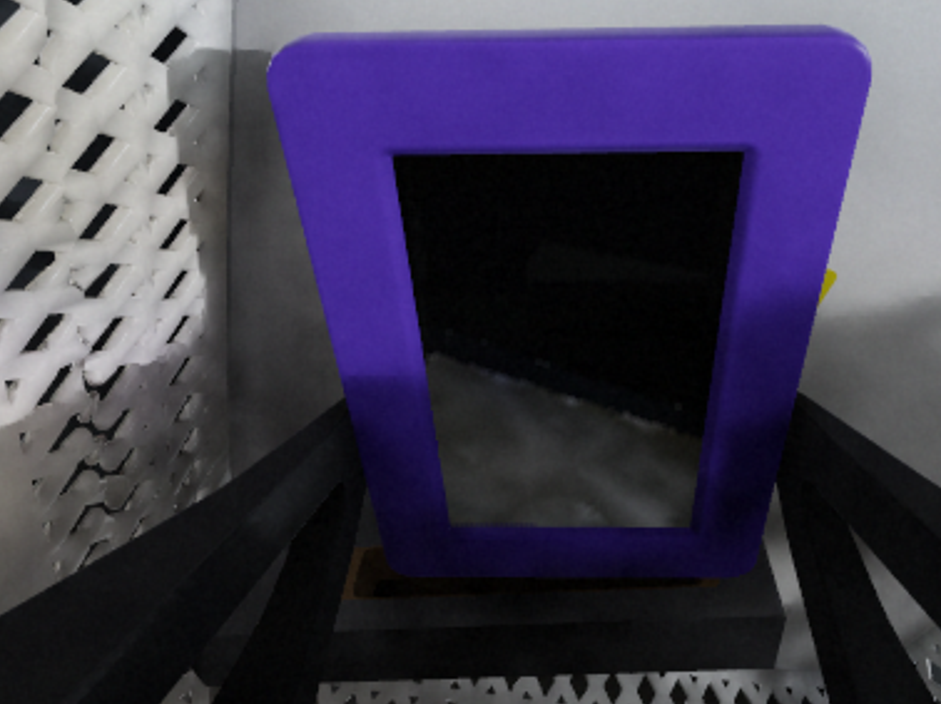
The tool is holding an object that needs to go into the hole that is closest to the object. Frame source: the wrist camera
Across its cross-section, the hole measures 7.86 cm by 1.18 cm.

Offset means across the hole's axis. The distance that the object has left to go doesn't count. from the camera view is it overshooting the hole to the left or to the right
to the right
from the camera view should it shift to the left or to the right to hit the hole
to the left
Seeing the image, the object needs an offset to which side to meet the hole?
The left
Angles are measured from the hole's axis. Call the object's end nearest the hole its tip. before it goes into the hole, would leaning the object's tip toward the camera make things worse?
yes
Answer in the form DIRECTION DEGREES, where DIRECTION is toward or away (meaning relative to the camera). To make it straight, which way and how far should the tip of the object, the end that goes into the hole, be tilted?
away 2
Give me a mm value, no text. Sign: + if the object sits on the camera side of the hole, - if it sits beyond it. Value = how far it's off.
8.7
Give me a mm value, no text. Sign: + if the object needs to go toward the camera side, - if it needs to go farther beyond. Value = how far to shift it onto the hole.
-8.7
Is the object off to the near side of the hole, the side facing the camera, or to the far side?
near
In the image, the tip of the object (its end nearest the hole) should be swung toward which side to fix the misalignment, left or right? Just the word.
right
